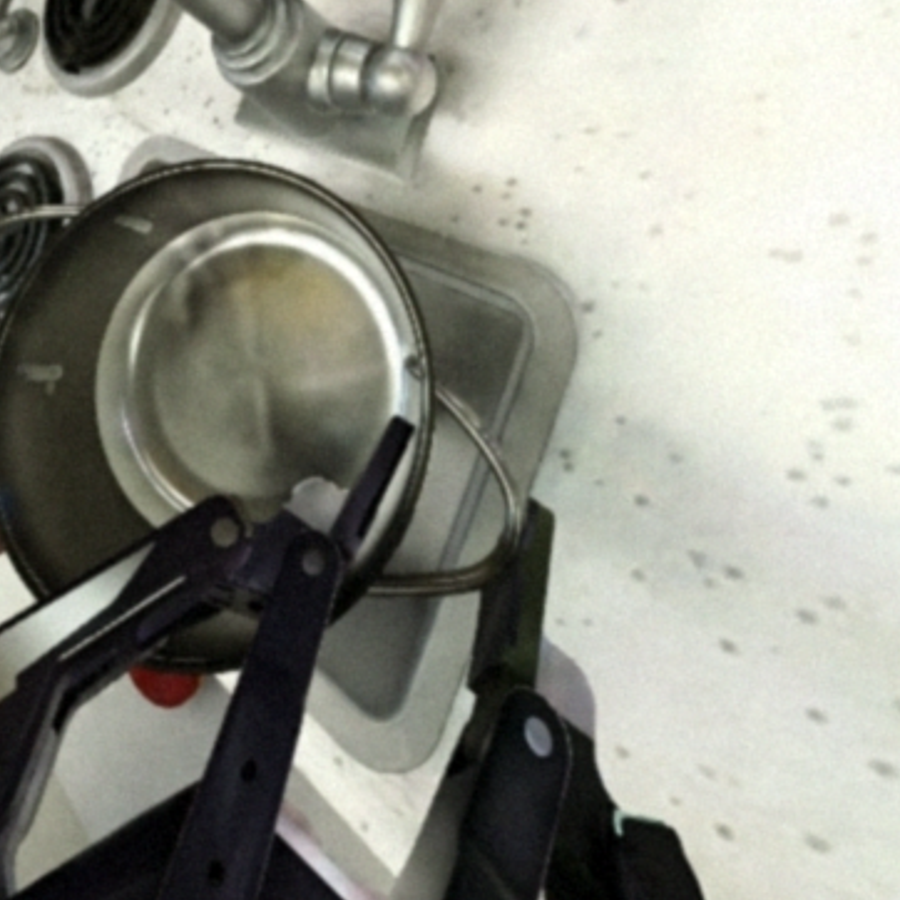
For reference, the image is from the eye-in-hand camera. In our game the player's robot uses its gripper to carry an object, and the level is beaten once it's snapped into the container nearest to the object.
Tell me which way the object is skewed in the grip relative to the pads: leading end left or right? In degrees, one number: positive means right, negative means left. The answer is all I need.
-2.3
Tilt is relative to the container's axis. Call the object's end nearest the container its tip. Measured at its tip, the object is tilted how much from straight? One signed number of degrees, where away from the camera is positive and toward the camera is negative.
+17.7°
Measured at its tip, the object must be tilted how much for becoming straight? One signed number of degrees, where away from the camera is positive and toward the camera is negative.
-17.7°
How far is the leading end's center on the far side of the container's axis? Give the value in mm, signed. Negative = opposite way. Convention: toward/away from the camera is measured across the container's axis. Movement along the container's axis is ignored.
-32.6
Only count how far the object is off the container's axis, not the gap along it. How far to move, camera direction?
32.6 mm away from the camera.
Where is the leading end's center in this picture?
(260, 367)
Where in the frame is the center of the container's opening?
(236, 372)
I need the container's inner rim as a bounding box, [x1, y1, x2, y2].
[46, 153, 547, 743]
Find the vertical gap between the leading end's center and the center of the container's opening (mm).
25.6 mm
